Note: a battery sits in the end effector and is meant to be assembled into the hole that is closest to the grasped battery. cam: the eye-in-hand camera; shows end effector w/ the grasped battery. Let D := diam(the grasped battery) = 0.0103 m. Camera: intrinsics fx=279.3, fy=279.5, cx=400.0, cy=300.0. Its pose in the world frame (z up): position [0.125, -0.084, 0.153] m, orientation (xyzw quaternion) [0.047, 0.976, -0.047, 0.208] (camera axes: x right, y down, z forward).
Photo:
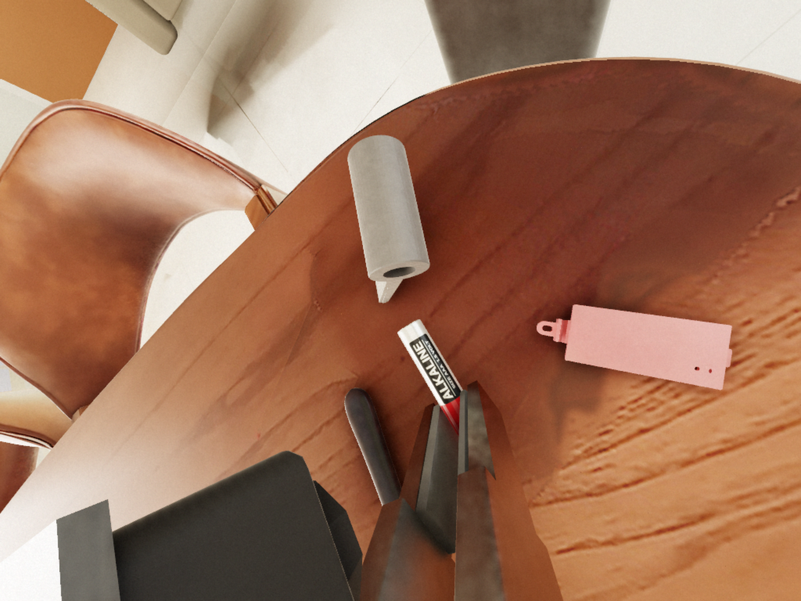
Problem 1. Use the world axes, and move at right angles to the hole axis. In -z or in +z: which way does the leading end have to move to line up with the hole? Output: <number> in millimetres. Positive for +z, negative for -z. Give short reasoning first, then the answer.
Move right ≈ 0.7 mm, along [-0.92, -0.12, -0.38]
Move away from the camera ≈ -2.9 mm, along [0.37, 0.05, -0.93]
z: 0.7 × -0.38 + -2.9 × -0.93 = 2.4 mm
Answer: 2.4

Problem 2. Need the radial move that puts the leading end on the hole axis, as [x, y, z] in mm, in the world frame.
[-1.7, -0.2, 2.5]

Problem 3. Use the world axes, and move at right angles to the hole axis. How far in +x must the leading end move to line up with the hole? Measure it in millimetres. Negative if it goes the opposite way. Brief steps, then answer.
Move right ≈ 0.7 mm, along [-0.92, -0.12, -0.38]
Move away from the camera ≈ -2.9 mm, along [0.37, 0.05, -0.93]
x: 0.7 × -0.92 + -2.9 × 0.37 = -1.7 mm
Answer: -1.7

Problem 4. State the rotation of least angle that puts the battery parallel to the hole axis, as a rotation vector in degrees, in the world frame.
[8, 1, -18]

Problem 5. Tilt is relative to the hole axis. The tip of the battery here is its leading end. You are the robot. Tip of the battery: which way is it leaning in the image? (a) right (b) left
b
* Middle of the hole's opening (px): [399, 272]
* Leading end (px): [408, 325]
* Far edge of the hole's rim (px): [400, 276]
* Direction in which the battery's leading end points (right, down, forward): [-0.51, -0.85, 0.15]
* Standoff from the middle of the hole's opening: 20.5 mm
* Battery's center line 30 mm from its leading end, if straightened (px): [423, 405]
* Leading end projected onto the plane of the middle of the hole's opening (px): [398, 274]
